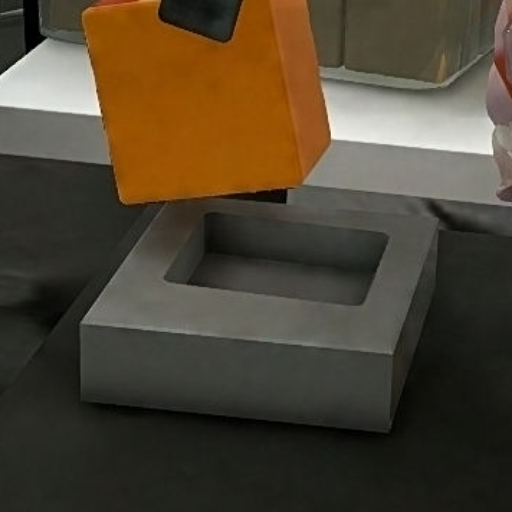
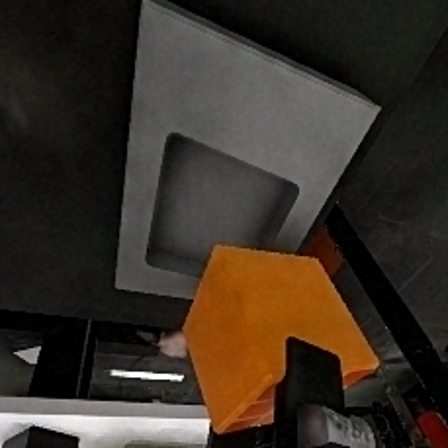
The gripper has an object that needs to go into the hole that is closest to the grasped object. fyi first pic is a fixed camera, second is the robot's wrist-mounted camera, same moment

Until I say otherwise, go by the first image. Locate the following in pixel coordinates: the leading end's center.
[229, 176]
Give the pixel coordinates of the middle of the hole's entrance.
[280, 256]
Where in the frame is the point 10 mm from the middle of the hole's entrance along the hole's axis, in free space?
[280, 223]
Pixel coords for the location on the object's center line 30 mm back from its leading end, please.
[212, 74]
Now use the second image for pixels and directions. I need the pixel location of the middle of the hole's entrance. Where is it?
[218, 228]
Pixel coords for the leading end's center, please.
[245, 293]
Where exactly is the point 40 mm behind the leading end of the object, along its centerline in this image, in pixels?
[277, 366]
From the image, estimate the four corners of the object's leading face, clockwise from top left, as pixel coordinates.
[213, 243], [322, 250], [266, 325], [179, 331]
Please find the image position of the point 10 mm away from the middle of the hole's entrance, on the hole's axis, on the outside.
[220, 241]
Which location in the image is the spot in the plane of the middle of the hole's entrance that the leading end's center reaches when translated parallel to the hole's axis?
[240, 273]
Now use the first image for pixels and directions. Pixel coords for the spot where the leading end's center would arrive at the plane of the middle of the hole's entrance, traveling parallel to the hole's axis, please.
[228, 224]
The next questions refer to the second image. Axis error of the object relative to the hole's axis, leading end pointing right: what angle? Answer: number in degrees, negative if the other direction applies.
-7
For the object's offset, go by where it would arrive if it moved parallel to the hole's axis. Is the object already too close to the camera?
No
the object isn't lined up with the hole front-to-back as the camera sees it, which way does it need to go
forward, toward the camera
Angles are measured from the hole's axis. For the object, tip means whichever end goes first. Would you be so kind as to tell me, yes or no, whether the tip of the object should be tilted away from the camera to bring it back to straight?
Yes
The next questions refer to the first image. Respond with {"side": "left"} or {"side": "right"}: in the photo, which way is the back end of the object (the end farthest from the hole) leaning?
{"side": "left"}
